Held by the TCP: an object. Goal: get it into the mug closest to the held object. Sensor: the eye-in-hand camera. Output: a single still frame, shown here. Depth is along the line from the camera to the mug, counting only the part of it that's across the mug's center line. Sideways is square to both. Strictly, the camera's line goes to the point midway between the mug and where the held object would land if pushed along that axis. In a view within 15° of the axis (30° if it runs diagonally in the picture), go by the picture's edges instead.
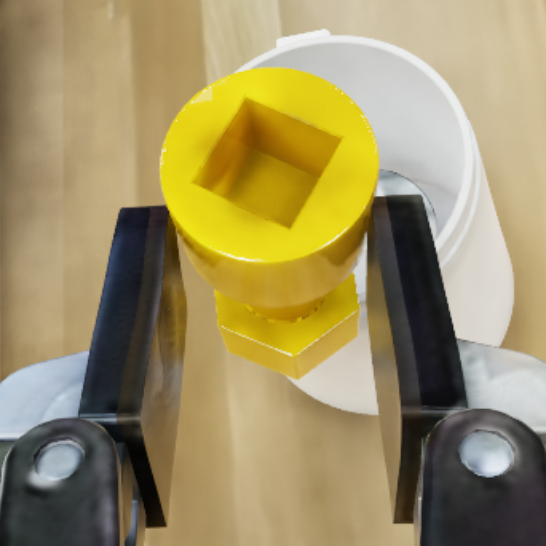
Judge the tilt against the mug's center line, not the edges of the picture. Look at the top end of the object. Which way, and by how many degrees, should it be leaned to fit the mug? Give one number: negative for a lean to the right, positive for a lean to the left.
+10°

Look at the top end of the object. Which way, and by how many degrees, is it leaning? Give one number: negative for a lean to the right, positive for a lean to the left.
-10°

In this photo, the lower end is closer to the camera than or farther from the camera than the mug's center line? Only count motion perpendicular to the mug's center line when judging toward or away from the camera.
Closer

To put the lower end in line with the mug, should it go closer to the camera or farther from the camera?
Farther

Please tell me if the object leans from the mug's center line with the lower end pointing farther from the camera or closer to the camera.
Farther

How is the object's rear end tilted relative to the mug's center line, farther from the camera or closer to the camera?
Closer
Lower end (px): [287, 308]
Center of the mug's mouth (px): [316, 166]
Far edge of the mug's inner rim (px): [252, 67]
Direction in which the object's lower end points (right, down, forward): [0.13, 0.36, 0.92]
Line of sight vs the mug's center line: 29 deg
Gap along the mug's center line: 3.8 mm
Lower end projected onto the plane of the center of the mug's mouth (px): [292, 314]
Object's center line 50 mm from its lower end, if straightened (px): [207, 207]
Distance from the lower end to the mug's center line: 32.6 mm
